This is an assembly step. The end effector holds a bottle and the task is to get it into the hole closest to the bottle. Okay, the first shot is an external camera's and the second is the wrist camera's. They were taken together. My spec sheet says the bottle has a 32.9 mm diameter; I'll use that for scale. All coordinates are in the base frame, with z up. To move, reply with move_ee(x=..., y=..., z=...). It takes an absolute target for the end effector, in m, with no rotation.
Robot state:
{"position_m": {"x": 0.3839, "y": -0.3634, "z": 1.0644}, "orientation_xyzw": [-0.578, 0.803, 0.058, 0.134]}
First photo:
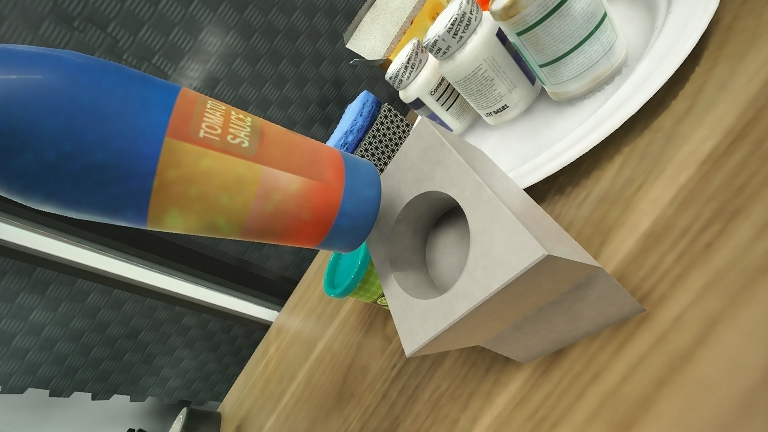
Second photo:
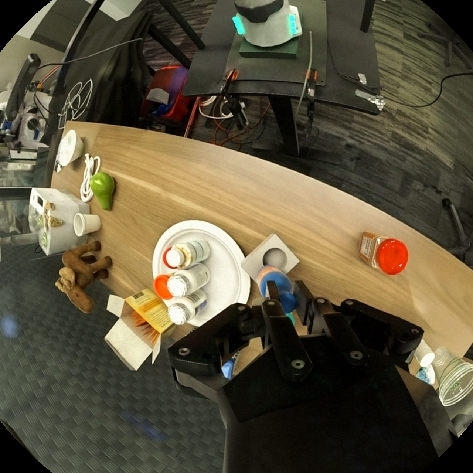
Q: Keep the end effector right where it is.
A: move_ee(x=0.3839, y=-0.3634, z=1.0644)
